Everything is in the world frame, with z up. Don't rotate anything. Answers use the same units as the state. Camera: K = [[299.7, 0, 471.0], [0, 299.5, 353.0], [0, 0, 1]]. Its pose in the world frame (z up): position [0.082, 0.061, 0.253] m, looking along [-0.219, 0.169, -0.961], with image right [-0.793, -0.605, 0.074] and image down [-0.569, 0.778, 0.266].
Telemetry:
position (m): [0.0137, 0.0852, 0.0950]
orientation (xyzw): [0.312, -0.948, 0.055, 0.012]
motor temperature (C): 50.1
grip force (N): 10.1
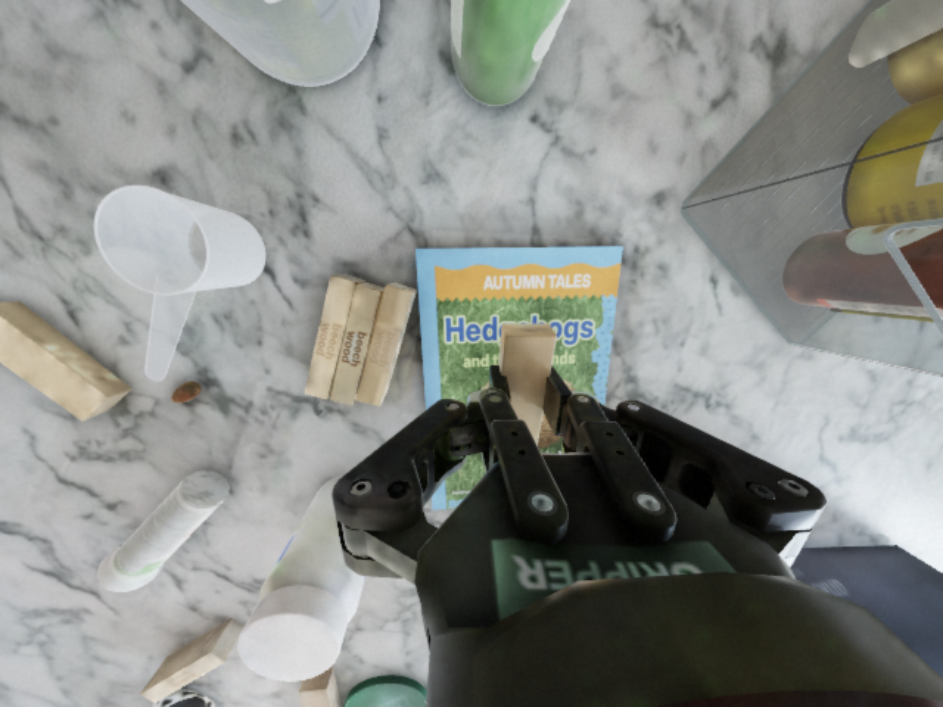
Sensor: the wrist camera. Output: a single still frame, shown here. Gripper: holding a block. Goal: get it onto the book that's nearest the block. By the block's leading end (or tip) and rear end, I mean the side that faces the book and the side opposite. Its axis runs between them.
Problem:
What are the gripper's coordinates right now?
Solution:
[0.0137, 0.0852, 0.0950]
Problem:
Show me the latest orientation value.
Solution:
[0.312, -0.948, 0.055, 0.012]
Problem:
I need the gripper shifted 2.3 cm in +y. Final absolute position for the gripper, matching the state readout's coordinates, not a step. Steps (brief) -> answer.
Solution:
Now at [0.0137, 0.0852, 0.0950]
Move by [0.0000, 0.0230, 0.0000]
x: 0.0137 + 0.0000 = 0.0137
y: 0.0852 + 0.0230 = 0.1082
z: 0.0950 + 0.0000 = 0.0950
=> [0.0137, 0.1082, 0.0950]
